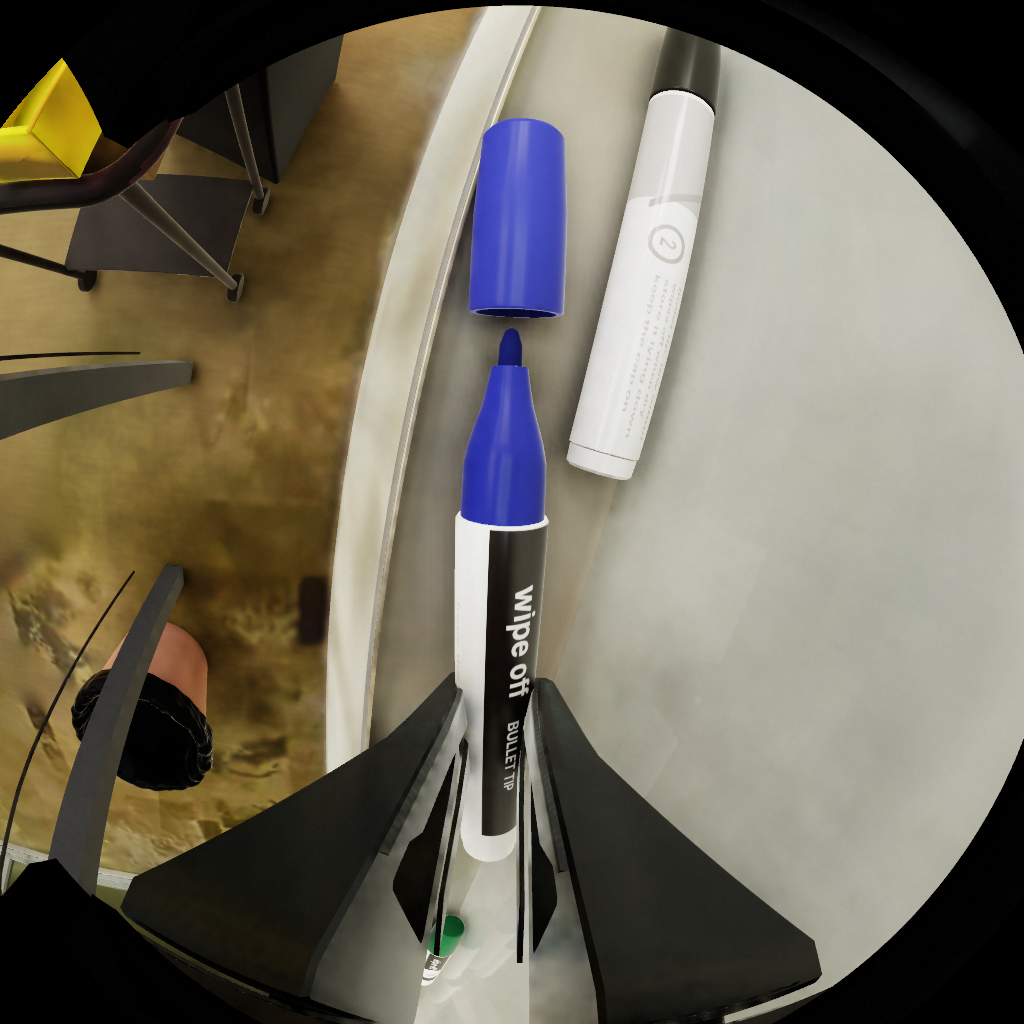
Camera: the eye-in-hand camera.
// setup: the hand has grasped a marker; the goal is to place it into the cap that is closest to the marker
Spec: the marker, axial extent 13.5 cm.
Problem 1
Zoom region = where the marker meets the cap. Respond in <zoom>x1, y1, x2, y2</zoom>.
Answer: <zoom>400, 270, 630, 500</zoom>
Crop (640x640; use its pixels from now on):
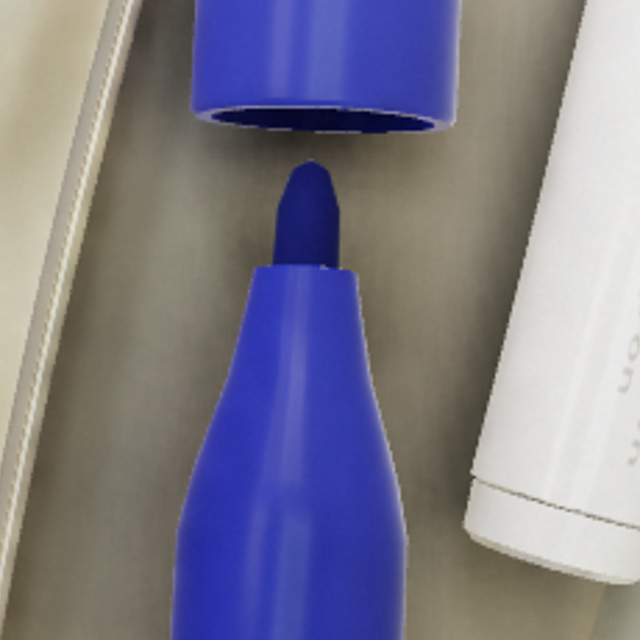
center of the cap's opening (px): (323, 119)
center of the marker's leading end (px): (311, 158)
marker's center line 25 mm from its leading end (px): (291, 540)
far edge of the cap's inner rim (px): (322, 129)
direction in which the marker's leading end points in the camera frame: [0.05, -0.97, -0.23]
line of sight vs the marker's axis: 79°
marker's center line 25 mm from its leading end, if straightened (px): (295, 532)
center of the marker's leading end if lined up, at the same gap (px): (321, 163)
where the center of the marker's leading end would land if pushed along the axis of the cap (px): (313, 111)
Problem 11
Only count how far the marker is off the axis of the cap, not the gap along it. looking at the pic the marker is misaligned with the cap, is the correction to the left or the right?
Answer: to the right
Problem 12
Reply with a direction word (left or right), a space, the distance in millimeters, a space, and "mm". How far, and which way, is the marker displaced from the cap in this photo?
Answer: left 1 mm
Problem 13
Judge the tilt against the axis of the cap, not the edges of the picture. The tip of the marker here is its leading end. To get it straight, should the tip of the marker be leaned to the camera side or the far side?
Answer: Lean it 7° to the camera side.
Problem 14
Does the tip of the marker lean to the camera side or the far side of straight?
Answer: It leans to the far side, by 7°.
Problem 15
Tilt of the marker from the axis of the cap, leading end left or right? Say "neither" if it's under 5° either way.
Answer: neither
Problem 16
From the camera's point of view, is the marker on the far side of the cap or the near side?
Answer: The near side
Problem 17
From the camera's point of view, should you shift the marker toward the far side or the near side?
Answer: The far side
